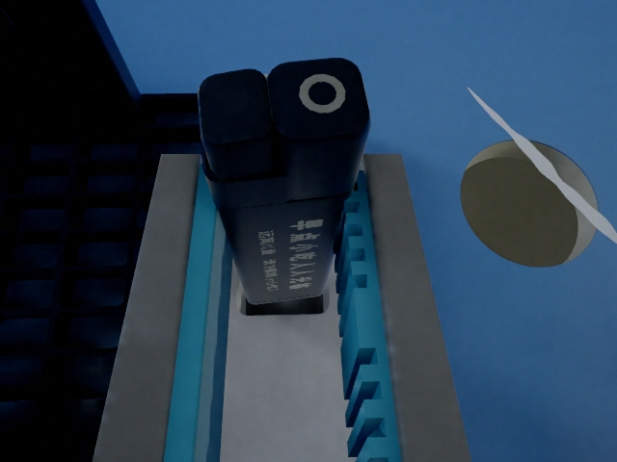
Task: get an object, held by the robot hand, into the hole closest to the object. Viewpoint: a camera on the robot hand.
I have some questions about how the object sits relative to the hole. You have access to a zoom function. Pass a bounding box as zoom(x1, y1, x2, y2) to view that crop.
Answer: zoom(150, 150, 400, 400)
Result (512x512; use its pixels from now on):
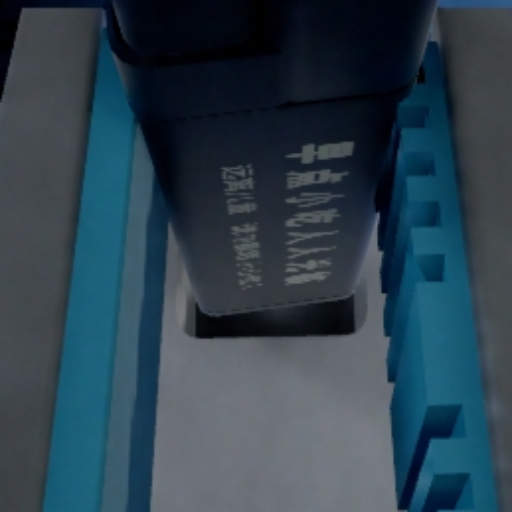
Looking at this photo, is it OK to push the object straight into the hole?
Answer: No. Roll the object 7° clockwise, as seen from its top. Then slide it straight in.
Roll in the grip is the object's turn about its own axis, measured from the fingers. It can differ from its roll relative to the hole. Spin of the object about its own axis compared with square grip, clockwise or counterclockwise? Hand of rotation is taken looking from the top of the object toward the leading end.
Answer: counterclockwise
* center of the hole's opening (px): (272, 278)
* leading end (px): (274, 266)
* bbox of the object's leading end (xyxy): [189, 215, 360, 320]
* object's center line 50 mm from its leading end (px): (270, 105)
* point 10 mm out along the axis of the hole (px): (270, 259)
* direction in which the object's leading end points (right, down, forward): [-0.04, 0.35, 0.94]
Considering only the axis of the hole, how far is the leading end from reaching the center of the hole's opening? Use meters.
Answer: Hard to tell from nearly end-on: about 0.0000 to 0.0130 m. A side view would help.
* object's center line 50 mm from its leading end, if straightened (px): (263, 112)
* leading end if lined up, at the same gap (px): (271, 267)
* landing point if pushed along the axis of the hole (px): (275, 277)
